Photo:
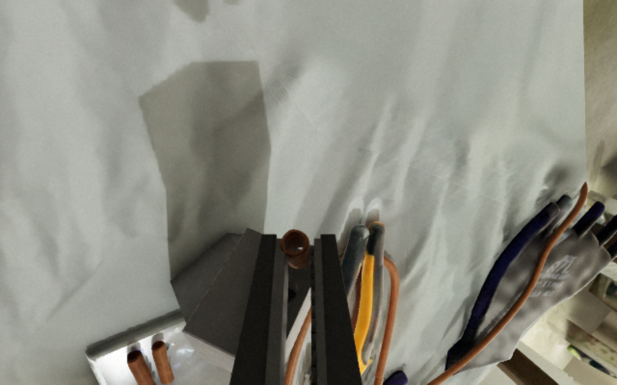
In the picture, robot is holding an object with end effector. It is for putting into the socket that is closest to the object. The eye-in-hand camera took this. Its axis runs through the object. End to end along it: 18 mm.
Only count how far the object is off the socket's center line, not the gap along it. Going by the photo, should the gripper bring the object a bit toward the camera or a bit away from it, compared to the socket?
A bit toward the camera, 2 mm.
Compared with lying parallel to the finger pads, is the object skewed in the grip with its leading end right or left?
right
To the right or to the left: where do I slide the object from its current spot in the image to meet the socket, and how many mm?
To the left, 6 mm
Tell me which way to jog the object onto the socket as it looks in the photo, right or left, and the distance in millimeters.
Left, 6 millimeters
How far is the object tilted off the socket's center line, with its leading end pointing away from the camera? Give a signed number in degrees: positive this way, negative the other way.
14
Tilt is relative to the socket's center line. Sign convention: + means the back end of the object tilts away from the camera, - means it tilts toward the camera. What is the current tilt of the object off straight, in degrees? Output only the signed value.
-14
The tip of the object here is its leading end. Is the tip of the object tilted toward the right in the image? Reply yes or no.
yes
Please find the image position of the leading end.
[300, 257]
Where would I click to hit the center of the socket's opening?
[283, 289]
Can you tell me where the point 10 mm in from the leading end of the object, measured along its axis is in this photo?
[297, 249]
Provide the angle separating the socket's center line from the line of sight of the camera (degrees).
22
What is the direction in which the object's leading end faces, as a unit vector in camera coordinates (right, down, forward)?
[0.08, 0.41, 0.91]
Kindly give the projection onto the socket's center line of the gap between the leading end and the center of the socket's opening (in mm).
23
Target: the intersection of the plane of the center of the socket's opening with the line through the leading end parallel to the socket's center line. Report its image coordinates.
[297, 284]
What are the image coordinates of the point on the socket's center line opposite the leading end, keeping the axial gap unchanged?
[283, 262]
